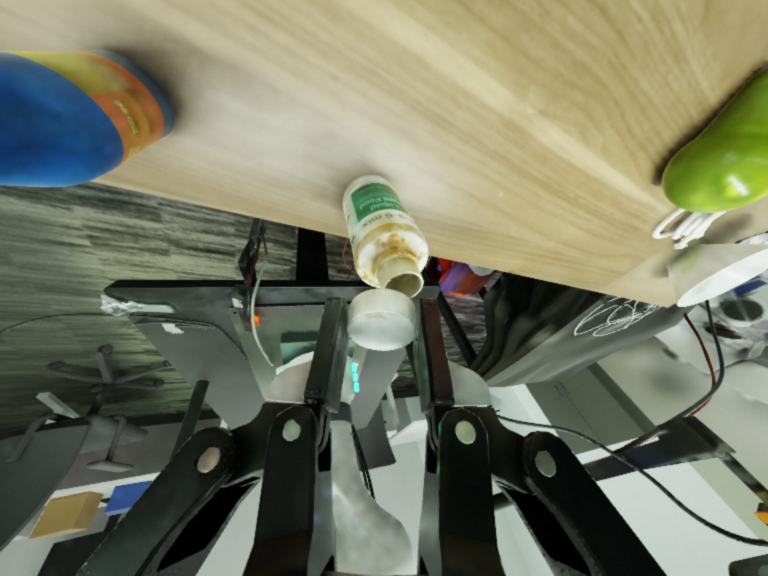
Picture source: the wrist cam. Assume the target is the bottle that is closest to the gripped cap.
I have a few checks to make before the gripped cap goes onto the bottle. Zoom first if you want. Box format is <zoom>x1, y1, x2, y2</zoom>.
<zoom>230, 200, 420, 390</zoom>
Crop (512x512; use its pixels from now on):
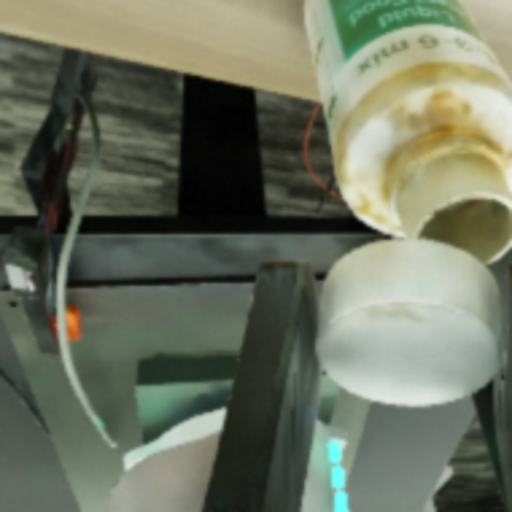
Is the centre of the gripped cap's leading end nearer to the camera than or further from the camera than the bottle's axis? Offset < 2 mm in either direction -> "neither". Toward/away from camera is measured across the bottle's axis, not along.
nearer
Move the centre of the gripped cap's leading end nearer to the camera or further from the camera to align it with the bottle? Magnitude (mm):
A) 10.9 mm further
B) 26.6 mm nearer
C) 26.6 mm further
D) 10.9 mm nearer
A
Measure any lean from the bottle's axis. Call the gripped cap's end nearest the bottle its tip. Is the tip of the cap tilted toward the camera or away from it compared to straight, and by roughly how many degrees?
Away from the camera, 5°
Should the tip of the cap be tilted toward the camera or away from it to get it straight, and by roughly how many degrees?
Toward the camera, 5°
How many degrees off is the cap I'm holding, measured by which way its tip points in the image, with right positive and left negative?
14°
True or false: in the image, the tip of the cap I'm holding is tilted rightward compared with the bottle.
True
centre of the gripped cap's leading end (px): (410, 297)
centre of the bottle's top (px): (467, 236)
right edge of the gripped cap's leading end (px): (498, 285)
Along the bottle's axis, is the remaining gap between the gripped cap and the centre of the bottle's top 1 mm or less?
no
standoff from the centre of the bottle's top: 17.1 mm
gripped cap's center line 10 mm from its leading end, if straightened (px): (426, 352)
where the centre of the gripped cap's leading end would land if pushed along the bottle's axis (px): (388, 221)
